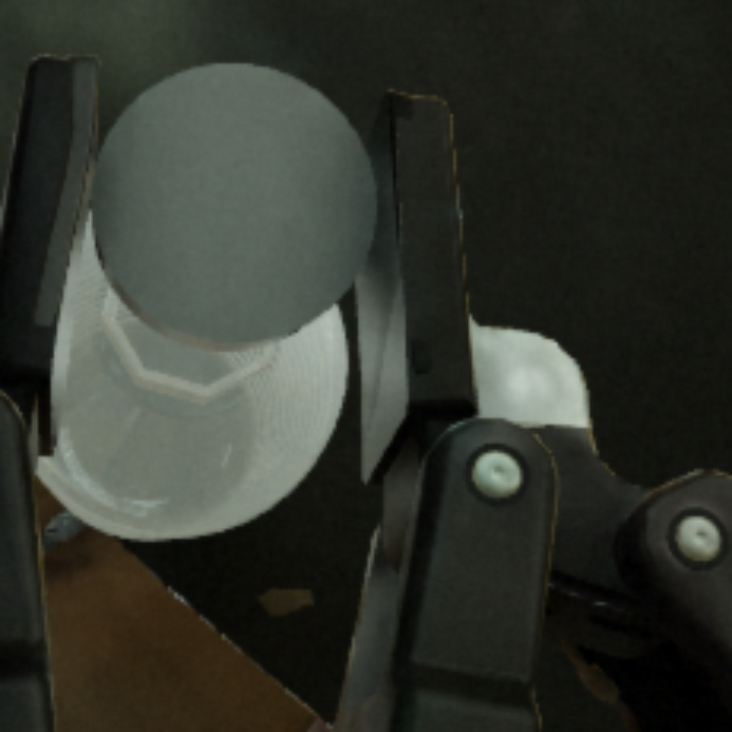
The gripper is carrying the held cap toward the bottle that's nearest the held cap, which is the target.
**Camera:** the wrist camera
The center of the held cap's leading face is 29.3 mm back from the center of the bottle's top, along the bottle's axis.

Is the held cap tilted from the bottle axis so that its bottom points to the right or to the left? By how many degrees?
0°

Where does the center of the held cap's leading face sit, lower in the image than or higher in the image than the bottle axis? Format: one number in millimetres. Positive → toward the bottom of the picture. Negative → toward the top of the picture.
-4.3

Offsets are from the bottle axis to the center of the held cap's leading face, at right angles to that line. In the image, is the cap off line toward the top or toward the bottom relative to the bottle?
Toward the top
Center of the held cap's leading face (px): (225, 220)
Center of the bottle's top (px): (196, 304)
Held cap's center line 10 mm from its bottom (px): (233, 203)
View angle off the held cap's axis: 11°
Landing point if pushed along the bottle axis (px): (204, 273)
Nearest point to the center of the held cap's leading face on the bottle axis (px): (215, 257)
